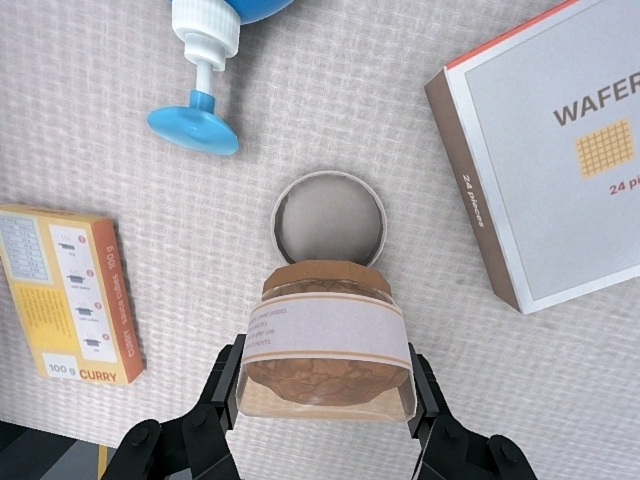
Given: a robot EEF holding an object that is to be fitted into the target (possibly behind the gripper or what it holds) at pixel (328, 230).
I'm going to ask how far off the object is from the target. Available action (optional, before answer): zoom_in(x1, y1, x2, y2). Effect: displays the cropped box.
zoom_in(120, 100, 500, 480)
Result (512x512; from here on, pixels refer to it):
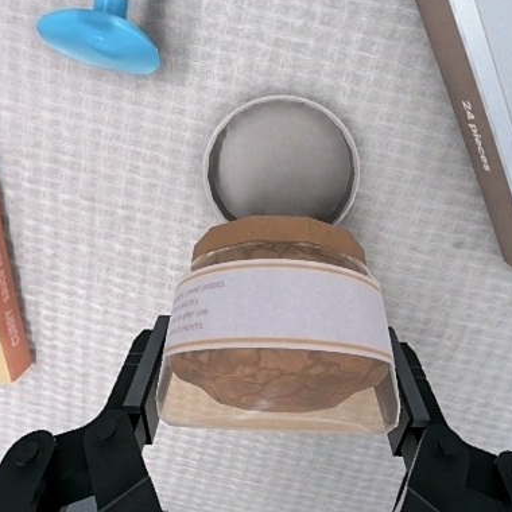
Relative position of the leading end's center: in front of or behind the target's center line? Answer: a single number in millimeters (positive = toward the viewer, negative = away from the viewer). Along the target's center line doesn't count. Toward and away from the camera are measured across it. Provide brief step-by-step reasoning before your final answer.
Leading end at (278, 257), target at (280, 175)
Gap along the axis ≈ 31.7 mm
Pushed straight in, it lands at (279, 230)
Its miss has a component of 55.3 px away from the viewer
Scale that way ≈ 1.77 px/mm
Offset = 55.3 / 1.77 = 31.2 mm
Answer: -31.2
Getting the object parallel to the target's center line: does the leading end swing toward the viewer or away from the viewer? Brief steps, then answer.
If it were straight, the object would be seen about 27° from end-on
It's seen about 66° from end-on
Its tail end leans 66 - 27 = 39° away from the viewer, so its leading end points toward the viewer
Answer: Away
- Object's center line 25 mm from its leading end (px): (277, 314)
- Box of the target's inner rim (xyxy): [207, 99, 354, 243]
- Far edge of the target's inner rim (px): (276, 243)
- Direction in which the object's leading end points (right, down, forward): [0.03, -0.81, 0.59]
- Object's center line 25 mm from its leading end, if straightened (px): (277, 288)
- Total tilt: 39 degrees
